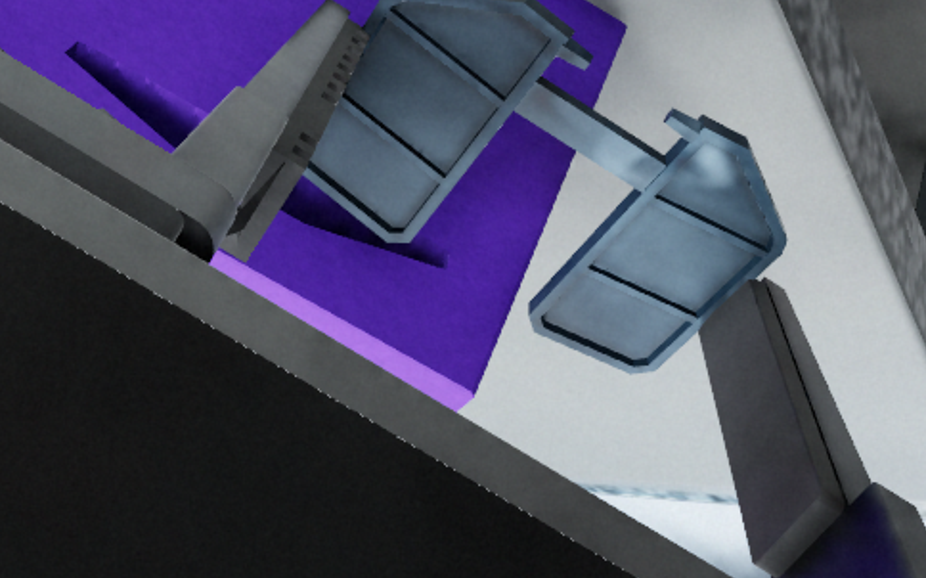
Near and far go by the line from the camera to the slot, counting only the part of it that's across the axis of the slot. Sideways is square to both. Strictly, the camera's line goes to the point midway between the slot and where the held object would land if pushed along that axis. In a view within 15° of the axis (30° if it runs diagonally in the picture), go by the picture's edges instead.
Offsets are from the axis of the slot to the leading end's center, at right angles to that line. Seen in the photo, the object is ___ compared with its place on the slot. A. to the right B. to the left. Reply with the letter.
A
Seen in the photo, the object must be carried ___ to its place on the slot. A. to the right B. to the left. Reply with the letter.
B
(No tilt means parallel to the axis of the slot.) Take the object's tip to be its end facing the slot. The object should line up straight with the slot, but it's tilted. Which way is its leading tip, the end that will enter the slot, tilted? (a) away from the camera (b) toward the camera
b
